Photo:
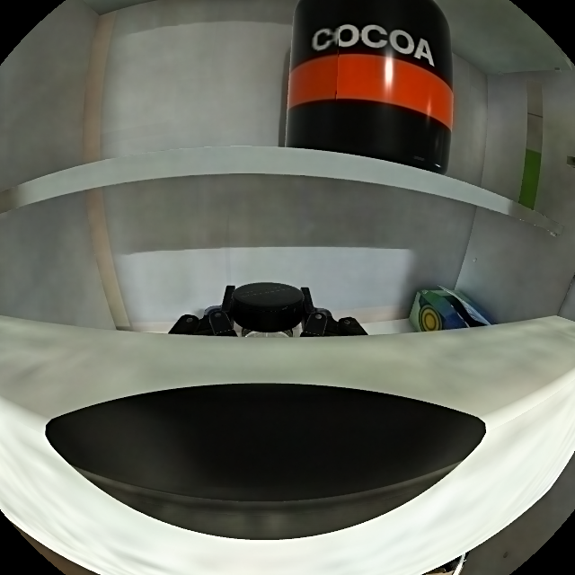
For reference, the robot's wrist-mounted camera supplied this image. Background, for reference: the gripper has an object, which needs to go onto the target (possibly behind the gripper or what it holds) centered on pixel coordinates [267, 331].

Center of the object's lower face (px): (267, 315)
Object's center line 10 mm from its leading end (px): (267, 304)
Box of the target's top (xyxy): [239, 316, 294, 350]
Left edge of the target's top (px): (239, 331)
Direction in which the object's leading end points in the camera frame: [-0.05, 0.95, 0.32]
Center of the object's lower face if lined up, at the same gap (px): (267, 306)
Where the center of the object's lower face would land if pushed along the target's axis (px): (267, 341)

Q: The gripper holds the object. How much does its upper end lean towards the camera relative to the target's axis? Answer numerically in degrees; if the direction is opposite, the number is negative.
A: -9

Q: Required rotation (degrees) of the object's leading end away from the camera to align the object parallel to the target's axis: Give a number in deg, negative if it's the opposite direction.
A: +9

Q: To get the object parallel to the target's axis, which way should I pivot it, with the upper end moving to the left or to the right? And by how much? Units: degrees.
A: 0°

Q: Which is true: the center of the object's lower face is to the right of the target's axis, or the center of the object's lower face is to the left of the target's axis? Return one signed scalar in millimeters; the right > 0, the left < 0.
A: 0

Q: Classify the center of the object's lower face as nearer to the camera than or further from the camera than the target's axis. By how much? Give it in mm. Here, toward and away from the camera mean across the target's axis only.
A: 14 mm nearer
